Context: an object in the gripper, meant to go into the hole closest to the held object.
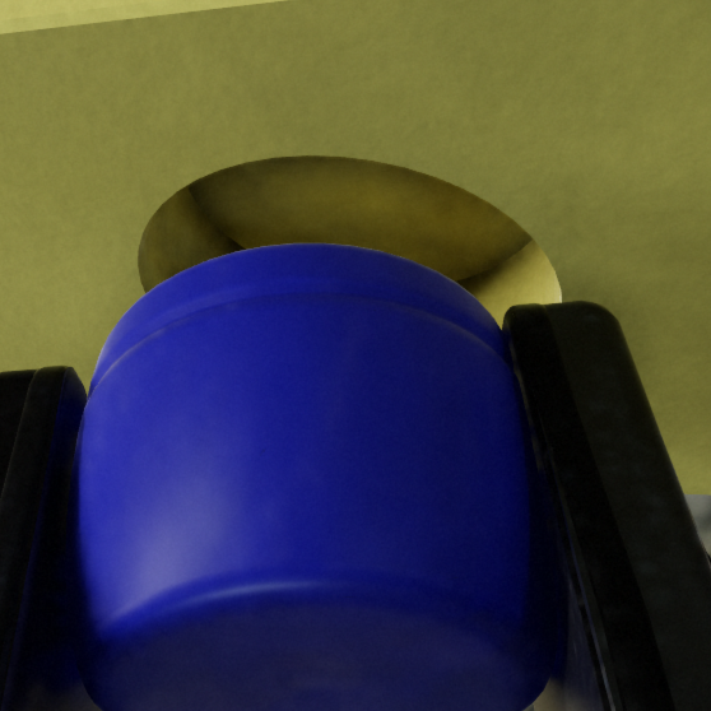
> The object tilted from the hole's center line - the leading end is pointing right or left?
left
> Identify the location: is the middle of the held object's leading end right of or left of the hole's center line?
left
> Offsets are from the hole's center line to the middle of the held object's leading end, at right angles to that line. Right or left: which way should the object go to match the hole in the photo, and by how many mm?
Right, 2.1 mm
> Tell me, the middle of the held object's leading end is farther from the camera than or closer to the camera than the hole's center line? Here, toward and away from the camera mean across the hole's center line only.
closer
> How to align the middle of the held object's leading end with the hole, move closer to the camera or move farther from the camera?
farther
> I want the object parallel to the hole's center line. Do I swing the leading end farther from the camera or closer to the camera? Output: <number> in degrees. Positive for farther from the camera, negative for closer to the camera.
-7
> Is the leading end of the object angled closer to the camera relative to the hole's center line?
no
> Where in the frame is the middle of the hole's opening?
(342,301)
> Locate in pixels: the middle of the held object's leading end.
(302,373)
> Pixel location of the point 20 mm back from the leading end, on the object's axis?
(313,638)
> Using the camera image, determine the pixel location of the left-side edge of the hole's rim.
(137,266)
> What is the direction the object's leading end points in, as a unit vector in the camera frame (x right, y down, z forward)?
[0.00, -0.73, 0.68]
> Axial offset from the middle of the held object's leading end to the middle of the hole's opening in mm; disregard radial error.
9.7 mm
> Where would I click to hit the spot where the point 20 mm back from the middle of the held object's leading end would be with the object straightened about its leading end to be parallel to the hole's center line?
(253,646)
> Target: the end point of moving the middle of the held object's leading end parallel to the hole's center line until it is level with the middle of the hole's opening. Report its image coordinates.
(321,269)
